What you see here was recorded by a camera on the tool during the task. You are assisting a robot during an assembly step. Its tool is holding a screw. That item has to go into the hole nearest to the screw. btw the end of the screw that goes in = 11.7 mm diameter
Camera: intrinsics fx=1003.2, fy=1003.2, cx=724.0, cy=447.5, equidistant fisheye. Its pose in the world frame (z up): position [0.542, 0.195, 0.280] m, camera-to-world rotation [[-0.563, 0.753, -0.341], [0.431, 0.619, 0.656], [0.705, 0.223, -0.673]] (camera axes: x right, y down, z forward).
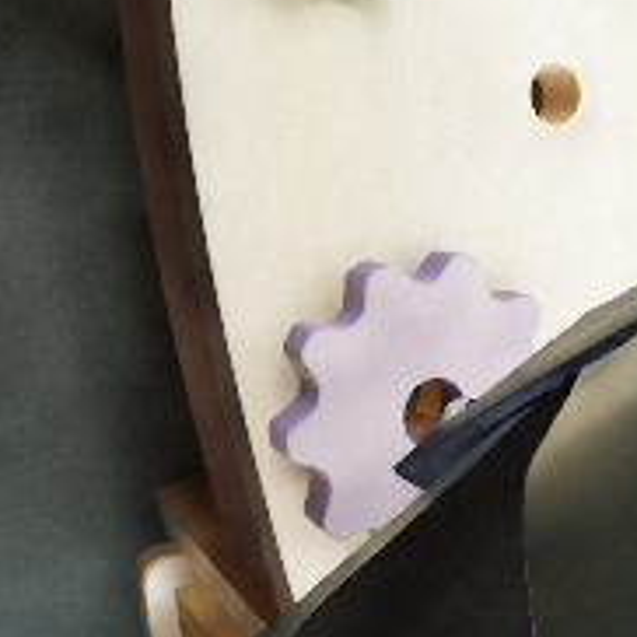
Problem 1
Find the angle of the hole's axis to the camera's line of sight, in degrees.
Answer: 31°

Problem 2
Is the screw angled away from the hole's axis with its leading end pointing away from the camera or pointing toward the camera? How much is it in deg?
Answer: away, 4°

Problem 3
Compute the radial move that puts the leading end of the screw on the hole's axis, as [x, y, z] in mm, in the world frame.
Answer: [-2.4, 3.6, 0.0]

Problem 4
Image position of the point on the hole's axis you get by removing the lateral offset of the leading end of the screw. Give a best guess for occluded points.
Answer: [487, 435]

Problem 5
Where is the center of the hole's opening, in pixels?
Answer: [435, 413]

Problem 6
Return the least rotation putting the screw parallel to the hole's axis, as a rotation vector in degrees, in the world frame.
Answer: [-7, 9, 0]

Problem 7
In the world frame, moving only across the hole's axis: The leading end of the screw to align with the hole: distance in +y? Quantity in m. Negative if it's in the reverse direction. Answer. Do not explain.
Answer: 0.0036

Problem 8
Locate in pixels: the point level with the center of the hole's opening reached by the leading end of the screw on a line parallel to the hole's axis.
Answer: [413, 410]

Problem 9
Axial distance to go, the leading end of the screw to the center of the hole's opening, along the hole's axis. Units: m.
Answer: 0.0166 m

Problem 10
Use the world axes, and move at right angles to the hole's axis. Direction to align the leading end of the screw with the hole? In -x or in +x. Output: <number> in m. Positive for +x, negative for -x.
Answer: -0.0024

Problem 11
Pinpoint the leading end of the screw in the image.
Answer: [464, 431]

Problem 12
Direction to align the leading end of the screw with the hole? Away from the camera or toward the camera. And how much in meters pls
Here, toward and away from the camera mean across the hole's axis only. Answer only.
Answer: away, 0.0043 m
